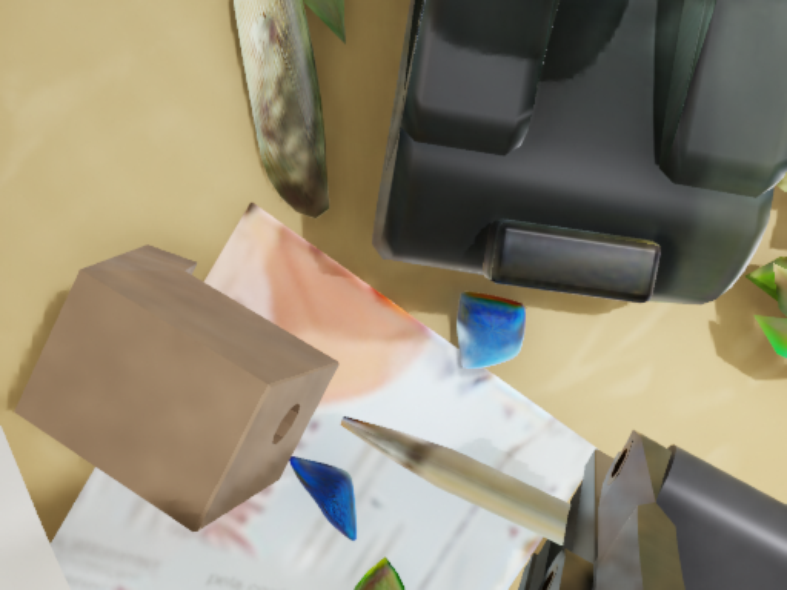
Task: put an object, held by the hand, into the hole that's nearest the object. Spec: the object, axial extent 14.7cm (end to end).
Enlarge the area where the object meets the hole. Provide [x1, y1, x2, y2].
[210, 290, 490, 570]
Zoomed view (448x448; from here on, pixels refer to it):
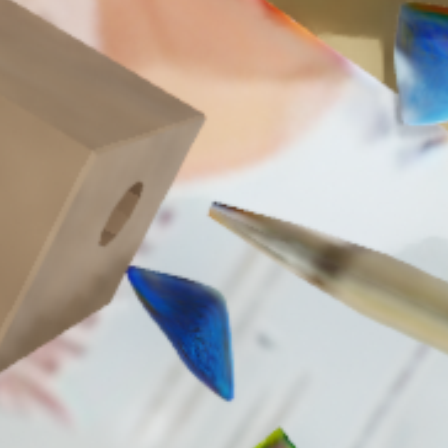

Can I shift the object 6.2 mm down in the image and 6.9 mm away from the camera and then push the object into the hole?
Not yet. That move goes the wrong way. Swing the object's tail end 6° down in the image and 12° towards the camera, pivoting on its leading end. Shift the object 6.2 mm down in the image and 6.9 mm towards the camera. Then slide it straight in.
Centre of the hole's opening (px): (121, 213)
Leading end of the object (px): (210, 207)
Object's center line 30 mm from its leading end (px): (426, 308)
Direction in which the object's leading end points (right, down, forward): [-0.90, -0.43, -0.02]
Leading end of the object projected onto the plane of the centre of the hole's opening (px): (159, 177)
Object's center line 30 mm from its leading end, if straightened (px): (419, 335)
